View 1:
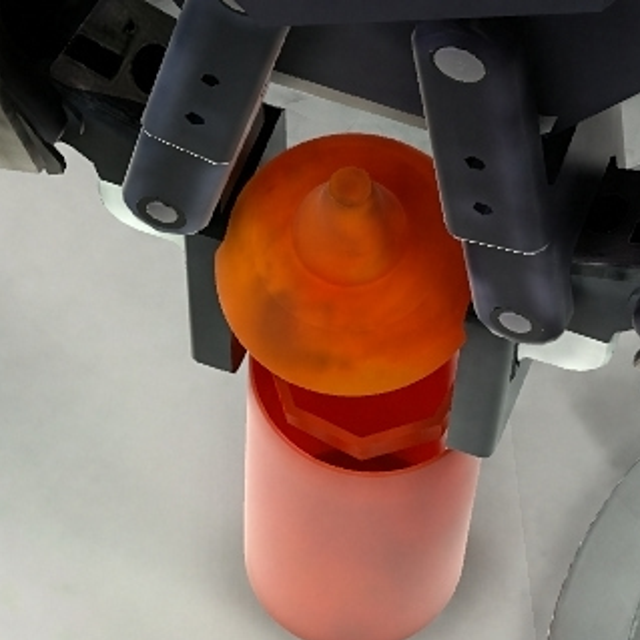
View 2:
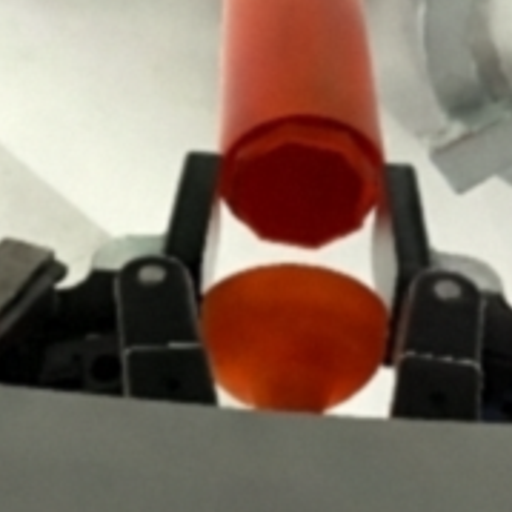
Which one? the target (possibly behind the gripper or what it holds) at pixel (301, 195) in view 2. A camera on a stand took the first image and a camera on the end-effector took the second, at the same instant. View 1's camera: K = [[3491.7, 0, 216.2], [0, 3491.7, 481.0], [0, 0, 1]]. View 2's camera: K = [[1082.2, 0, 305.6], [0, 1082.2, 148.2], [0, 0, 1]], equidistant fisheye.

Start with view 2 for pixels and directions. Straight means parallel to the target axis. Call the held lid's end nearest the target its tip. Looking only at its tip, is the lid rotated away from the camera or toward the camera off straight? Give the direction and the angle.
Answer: Toward the camera, 4°

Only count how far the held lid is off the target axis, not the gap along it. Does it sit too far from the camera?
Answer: Yes.
